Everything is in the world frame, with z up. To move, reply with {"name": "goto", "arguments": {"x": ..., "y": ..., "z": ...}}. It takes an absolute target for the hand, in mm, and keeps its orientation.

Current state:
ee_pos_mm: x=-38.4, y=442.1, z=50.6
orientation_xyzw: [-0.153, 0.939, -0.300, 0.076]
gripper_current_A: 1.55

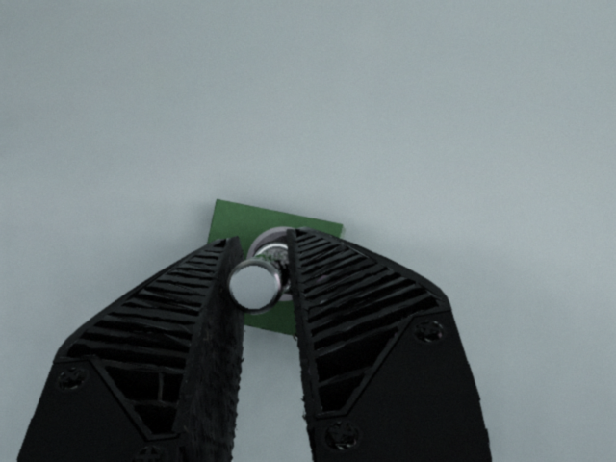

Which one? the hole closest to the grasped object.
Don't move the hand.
{"name": "goto", "arguments": {"x": -38.4, "y": 442.1, "z": 50.6}}
